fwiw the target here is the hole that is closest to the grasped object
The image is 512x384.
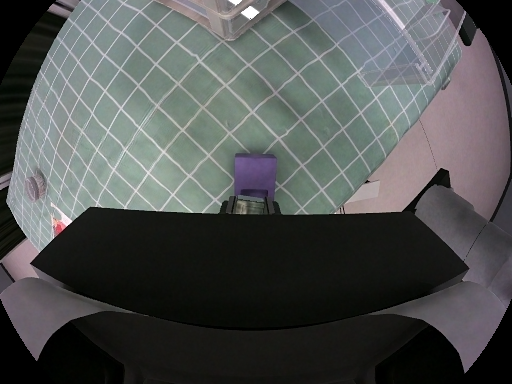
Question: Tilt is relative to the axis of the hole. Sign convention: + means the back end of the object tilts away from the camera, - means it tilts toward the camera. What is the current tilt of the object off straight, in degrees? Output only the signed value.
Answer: -7
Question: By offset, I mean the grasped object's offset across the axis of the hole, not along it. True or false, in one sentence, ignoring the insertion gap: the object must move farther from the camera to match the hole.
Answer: False, it must not move farther from the camera.
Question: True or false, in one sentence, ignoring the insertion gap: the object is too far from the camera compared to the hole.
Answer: True, it is too far from the camera.
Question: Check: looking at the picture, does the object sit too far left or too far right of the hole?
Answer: Too far left
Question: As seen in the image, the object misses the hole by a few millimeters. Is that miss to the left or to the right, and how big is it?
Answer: To the left, 6.9 mm
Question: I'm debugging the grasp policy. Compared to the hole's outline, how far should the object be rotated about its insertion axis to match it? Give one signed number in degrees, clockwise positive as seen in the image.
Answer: -8°
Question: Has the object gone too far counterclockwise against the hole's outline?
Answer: No
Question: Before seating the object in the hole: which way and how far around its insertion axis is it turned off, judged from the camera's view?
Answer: clockwise 8°
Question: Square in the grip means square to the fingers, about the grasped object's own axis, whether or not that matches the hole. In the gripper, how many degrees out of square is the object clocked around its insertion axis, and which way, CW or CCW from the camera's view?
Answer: 8° CW
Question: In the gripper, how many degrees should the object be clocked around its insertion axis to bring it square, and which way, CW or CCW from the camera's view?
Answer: 8° CCW
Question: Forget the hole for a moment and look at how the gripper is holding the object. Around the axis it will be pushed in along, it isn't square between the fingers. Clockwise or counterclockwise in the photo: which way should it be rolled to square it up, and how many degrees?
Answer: counterclockwise, 8 degrees
